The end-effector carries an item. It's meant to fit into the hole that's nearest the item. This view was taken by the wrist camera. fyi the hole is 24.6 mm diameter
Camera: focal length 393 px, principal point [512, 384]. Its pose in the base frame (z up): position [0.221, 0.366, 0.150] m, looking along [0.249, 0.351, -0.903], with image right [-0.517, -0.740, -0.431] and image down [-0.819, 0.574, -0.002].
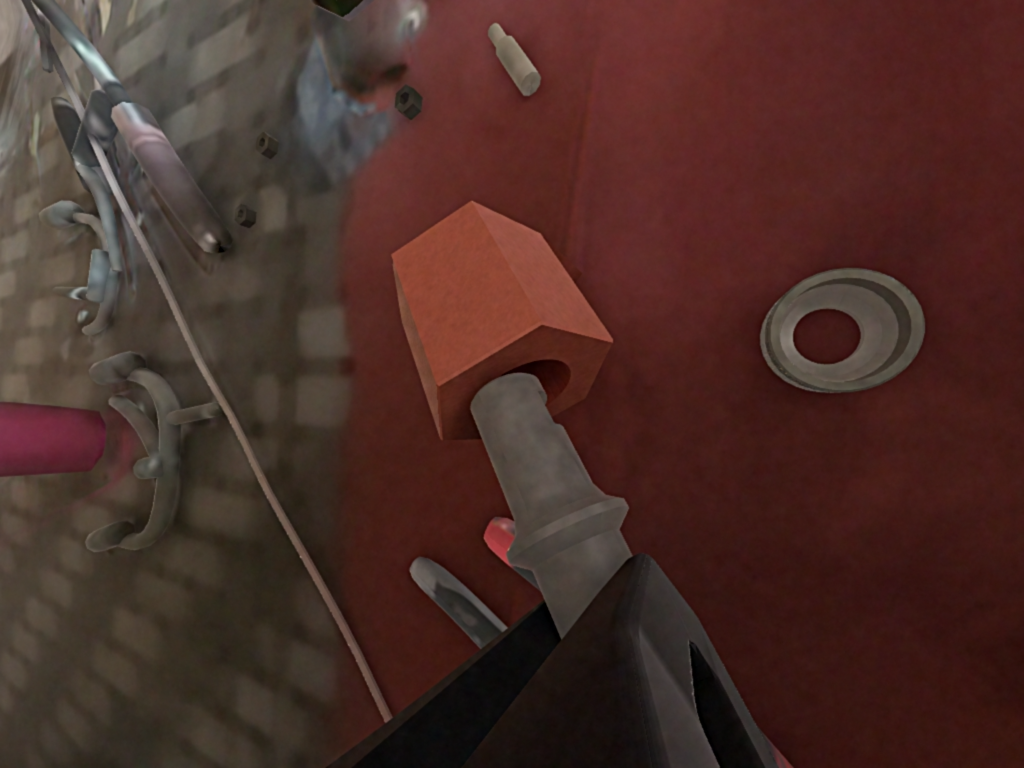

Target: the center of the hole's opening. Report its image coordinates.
[524, 393]
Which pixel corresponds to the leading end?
[504, 393]
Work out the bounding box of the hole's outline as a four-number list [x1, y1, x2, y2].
[476, 359, 570, 421]
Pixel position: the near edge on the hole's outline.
[514, 368]
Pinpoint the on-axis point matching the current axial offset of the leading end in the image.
[527, 399]
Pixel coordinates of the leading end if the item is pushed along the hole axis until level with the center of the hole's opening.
[500, 386]
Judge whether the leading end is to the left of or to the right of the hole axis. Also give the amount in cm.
Left, 0.43 cm
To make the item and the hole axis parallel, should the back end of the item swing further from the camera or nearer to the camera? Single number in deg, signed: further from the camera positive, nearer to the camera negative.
0
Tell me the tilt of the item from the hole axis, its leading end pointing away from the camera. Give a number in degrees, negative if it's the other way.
0
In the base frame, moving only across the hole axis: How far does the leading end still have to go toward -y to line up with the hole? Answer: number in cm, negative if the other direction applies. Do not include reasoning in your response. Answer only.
0.08
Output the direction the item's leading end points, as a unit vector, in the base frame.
[0.96, 0.00, -0.28]
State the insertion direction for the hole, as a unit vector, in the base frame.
[0.96, 0.00, -0.29]
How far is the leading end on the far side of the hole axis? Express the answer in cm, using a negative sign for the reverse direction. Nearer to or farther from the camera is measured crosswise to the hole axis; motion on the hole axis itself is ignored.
-0.77
